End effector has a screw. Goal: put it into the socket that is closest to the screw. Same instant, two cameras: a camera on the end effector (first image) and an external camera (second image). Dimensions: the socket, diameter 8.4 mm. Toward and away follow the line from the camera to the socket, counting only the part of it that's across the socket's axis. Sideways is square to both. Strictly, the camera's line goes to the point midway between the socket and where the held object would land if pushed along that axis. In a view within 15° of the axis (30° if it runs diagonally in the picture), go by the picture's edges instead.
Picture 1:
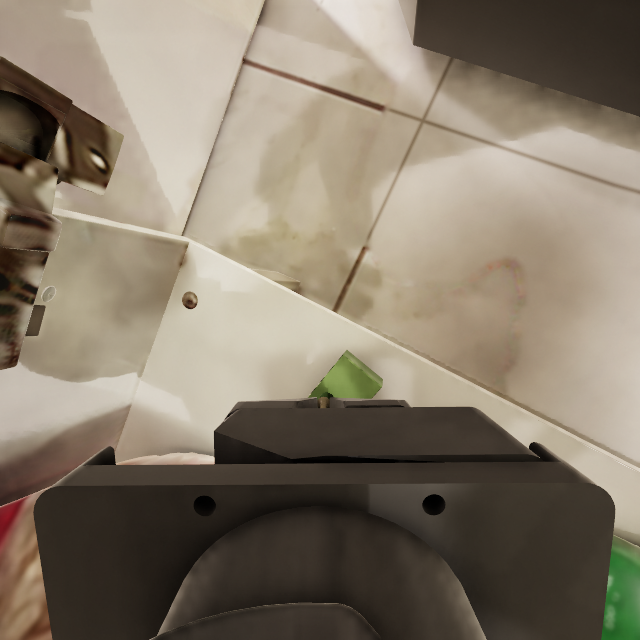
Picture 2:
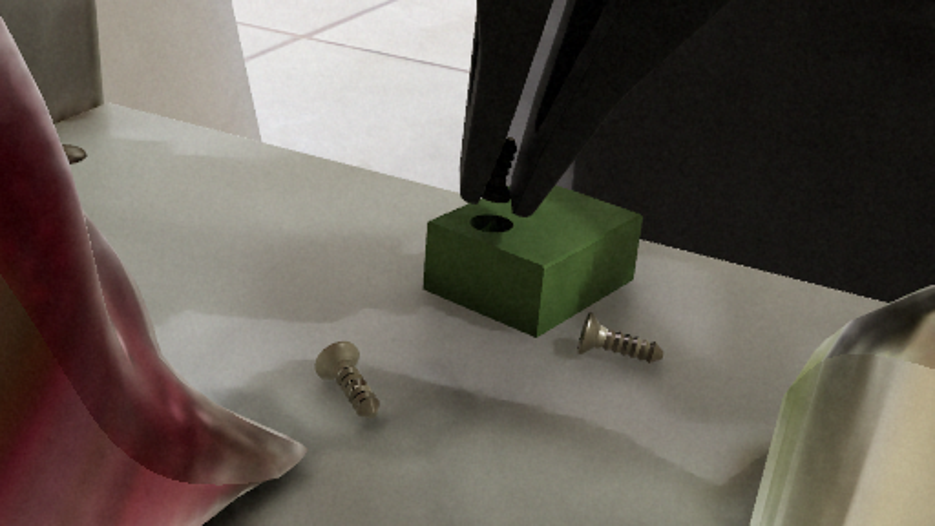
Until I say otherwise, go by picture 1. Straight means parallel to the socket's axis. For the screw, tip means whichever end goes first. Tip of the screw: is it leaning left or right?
Left.
